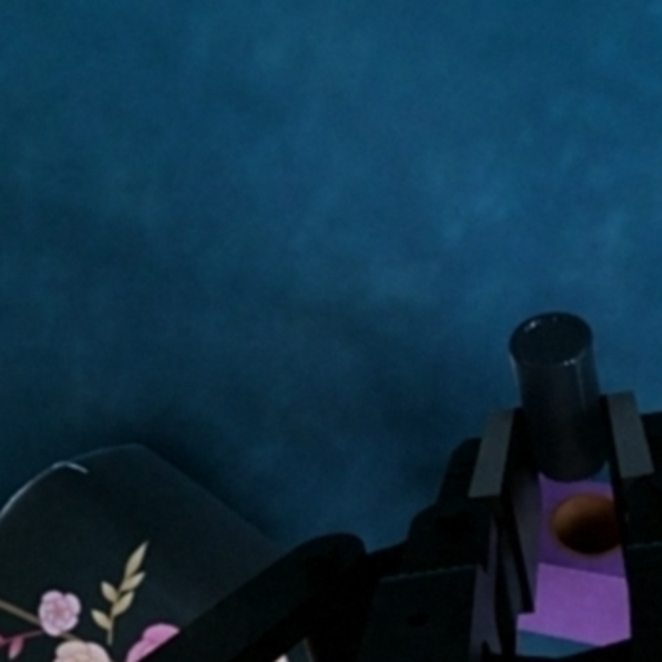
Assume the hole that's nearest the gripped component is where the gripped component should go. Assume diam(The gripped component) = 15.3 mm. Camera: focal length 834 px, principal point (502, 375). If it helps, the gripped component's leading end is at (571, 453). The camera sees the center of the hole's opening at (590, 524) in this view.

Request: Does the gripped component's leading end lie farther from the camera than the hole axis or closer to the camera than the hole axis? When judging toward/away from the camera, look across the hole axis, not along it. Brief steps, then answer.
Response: Leading end at (571, 453), hole at (590, 524)
Gap along the axis ≈ 19.1 mm
Pushed straight in, it lands at (571, 516)
Its miss has a component of 7.5 px farther from the camera
Scale that way ≈ 3.58 px/mm
Offset = 7.5 / 3.58 = 2.1 mm
=> Farther
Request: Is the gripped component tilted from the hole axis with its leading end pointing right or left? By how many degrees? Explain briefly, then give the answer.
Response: Leading end at (571, 453)
30 mm back along its center line: (551, 343)
If it were straight, that would be at (569, 335)
The difference has a component of 18.6 px left
At about 5.6 px/mm, that's 18.6 / 5.6 = 3.3 mm
Its tail end leans asin(3.3 / 30) = 6° that way, so its leading end points right
=> Right, 6°
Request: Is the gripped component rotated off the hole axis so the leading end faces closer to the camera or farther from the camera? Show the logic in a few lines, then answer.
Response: If it were straight, the gripped component would be seen about 45° from end-on
It's seen about 41° from end-on
Its tail end leans 45 - 41 = 4° closer to the camera, so its leading end points farther from the camera
=> Farther
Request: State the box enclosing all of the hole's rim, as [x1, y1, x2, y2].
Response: [553, 495, 628, 554]
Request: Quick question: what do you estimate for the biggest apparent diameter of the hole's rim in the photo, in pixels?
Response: 75 px
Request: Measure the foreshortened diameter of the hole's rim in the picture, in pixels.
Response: 58 px
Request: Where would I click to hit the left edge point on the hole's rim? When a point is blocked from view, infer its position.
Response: (553, 523)
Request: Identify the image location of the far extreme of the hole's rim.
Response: (590, 495)
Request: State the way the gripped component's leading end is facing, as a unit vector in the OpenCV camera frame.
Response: [0.17, 0.72, 0.67]
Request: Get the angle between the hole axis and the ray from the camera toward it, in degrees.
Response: 40°
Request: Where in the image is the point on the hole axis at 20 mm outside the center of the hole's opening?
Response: (591, 458)
